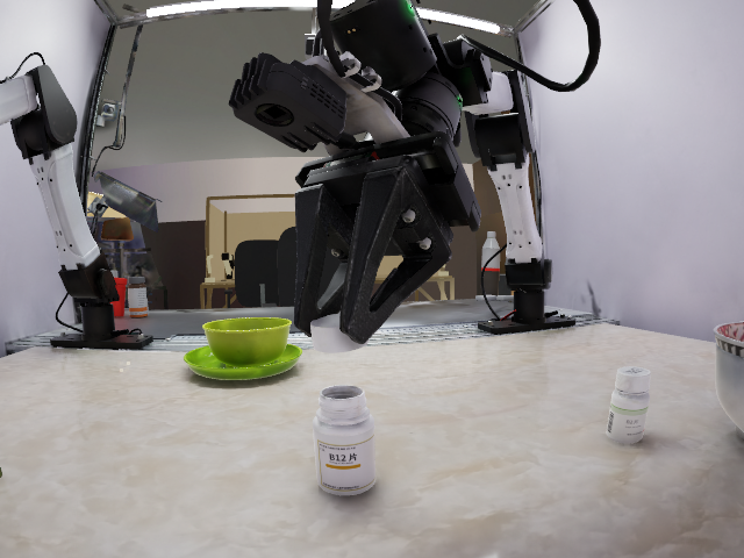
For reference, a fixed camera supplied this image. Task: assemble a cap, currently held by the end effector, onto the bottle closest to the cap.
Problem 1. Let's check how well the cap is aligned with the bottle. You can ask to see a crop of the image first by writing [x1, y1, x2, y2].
[290, 300, 410, 420]
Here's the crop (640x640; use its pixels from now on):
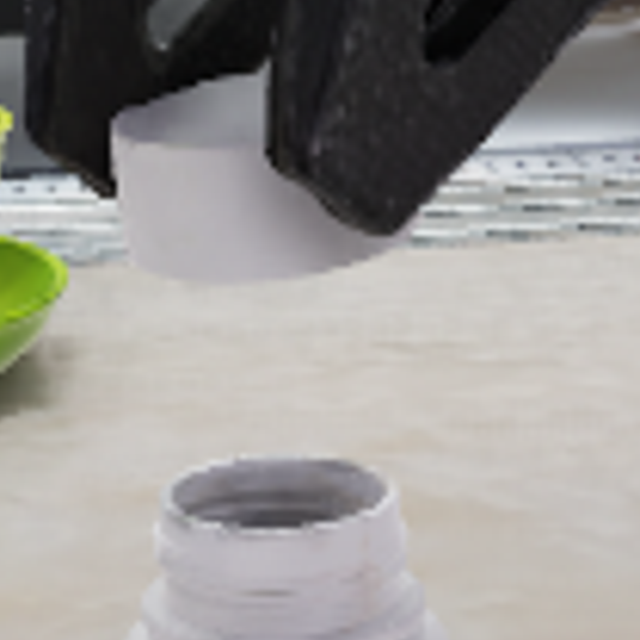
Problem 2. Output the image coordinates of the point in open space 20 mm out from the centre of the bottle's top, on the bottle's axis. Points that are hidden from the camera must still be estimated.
[270, 298]
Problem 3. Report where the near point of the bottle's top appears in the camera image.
[280, 532]
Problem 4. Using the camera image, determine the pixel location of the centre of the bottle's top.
[278, 490]
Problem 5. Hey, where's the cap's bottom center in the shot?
[273, 234]
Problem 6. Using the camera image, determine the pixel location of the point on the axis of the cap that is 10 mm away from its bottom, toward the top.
[261, 132]
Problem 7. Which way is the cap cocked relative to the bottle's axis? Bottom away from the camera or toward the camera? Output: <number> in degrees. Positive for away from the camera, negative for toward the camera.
5
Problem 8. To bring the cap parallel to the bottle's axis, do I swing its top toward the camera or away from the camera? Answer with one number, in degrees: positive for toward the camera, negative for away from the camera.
-5
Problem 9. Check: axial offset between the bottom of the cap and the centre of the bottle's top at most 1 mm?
No
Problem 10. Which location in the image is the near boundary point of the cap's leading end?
[276, 281]
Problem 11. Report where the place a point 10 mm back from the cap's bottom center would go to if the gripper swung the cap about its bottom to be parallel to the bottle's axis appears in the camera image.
[270, 130]
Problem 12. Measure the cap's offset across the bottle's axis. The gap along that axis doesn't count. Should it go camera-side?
No.
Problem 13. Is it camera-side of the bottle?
Yes.
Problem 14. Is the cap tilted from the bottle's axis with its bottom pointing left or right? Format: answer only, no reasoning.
Right
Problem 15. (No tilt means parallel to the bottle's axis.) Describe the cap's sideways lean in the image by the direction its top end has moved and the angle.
Left, 5°
